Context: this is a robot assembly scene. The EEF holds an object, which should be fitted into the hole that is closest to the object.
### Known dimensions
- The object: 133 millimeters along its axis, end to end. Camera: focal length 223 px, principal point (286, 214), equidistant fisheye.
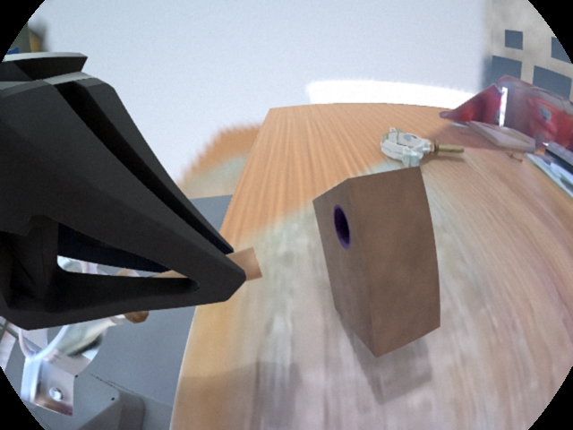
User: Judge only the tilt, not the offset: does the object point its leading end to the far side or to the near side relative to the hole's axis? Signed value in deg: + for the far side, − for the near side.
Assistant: 4
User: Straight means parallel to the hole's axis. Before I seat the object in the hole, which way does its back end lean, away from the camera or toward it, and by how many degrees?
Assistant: Toward the camera, by 4 degrees.
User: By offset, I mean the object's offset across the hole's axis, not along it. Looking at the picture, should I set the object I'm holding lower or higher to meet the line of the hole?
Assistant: higher
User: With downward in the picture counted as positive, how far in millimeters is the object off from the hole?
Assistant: +5.2 mm
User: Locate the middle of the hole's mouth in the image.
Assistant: (341, 227)
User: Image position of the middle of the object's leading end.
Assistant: (258, 261)
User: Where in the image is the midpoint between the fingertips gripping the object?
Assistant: (231, 274)
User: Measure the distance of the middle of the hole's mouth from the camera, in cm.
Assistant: 8.1 cm
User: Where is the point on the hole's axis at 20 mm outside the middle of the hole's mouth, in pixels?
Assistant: (287, 239)
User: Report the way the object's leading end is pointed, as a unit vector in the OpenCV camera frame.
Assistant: [0.94, -0.29, 0.17]
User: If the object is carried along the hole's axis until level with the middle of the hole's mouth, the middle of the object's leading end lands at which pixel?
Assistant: (343, 241)
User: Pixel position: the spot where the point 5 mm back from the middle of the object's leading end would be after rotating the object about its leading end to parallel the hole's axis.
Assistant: (244, 264)
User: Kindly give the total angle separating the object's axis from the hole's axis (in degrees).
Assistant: 7
